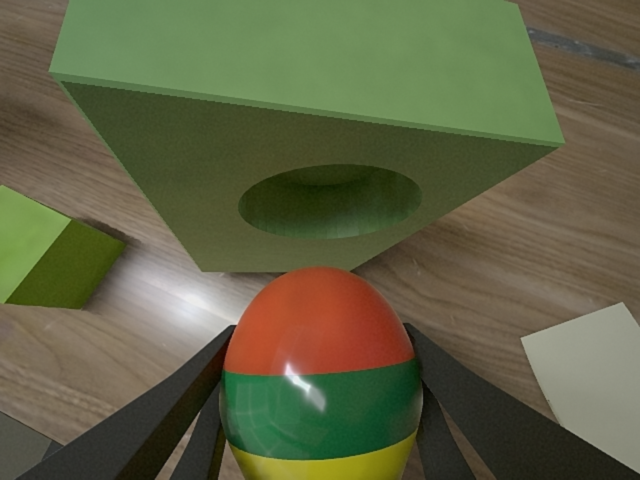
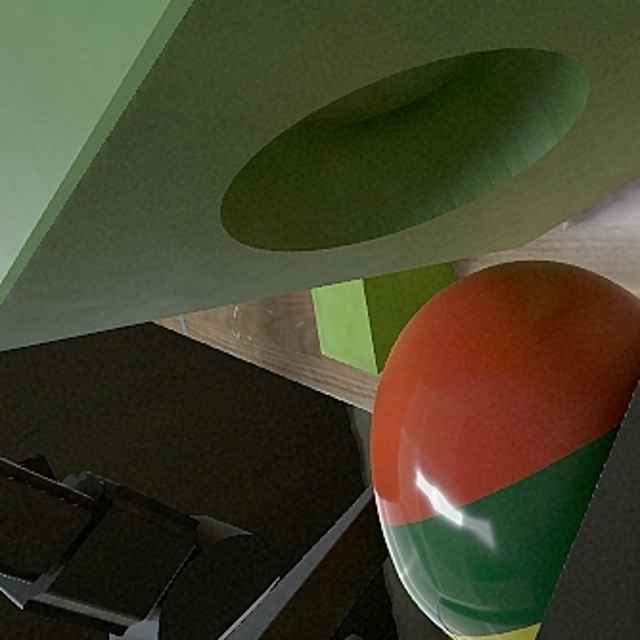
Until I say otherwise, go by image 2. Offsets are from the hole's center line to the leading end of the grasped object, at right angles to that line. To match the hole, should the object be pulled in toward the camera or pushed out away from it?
Pulled in
